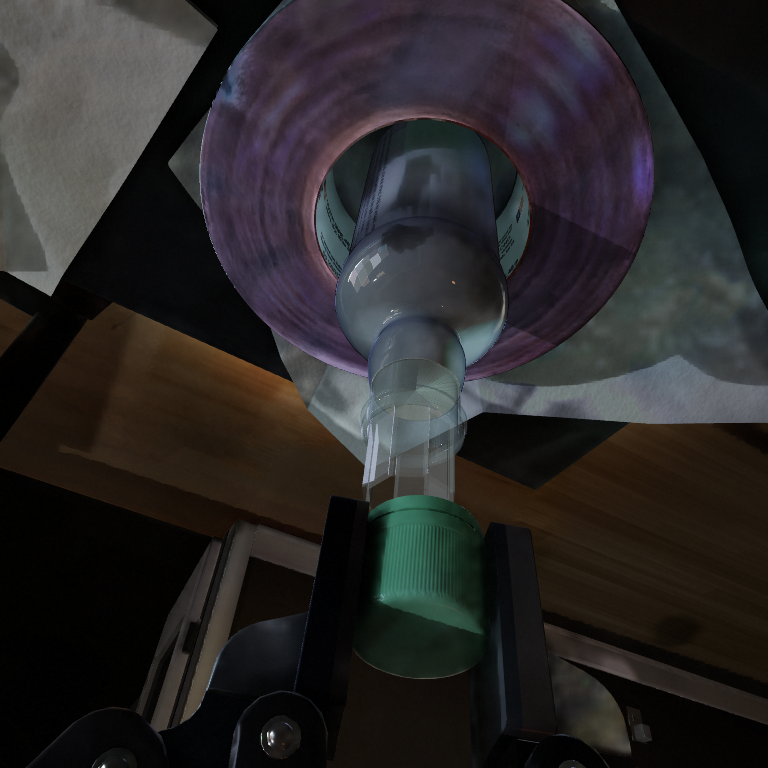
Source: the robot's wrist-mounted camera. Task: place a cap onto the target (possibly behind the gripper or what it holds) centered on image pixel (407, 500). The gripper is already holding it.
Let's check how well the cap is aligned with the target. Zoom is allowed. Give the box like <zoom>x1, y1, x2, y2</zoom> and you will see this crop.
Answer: <zoom>270, 420, 560, 710</zoom>
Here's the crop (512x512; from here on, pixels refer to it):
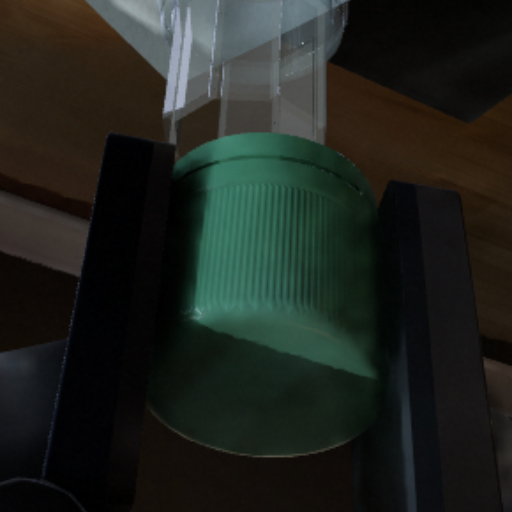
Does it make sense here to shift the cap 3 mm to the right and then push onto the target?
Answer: Not yet. That move goes the wrong way. Tilt the cap's back end 9° further from the camera, pivoting on its leading end. Shift the cap 3 mm to the left. Then slide it straight on.
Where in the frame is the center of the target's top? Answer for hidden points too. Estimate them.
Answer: [243, 142]
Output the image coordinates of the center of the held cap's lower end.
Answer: [266, 208]
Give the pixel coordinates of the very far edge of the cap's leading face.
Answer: [262, 278]
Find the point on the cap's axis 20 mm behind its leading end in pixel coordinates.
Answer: [261, 368]
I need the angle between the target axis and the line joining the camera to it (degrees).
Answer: 55°
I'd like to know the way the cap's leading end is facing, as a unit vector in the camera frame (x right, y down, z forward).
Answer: [0.08, -0.57, 0.82]
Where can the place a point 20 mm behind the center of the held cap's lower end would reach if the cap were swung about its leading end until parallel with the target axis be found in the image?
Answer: [259, 385]
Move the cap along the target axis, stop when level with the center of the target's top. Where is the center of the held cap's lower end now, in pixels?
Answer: [269, 145]
